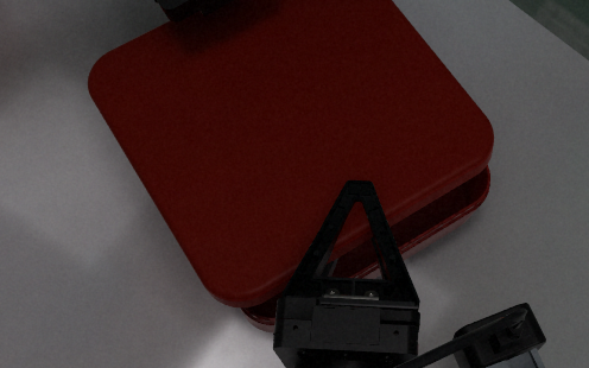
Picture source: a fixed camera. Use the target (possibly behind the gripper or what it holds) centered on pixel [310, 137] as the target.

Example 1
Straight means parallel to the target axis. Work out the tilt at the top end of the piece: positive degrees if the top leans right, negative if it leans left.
-9°

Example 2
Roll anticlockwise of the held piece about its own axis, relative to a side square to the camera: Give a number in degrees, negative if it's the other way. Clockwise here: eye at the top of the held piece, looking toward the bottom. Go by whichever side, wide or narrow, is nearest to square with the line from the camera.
17

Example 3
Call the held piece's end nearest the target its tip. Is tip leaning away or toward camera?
toward

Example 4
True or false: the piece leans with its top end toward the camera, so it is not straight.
False

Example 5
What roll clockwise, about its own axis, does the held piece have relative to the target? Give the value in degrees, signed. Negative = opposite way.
0

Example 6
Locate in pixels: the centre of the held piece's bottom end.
(290, 117)

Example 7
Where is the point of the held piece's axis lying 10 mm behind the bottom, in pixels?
(287, 107)

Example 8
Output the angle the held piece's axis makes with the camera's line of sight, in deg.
34

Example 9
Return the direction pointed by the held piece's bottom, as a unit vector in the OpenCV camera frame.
[0.01, 0.35, 0.94]

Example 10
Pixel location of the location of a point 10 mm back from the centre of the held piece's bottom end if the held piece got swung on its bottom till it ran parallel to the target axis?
(290, 110)

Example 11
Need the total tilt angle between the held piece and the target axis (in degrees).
15
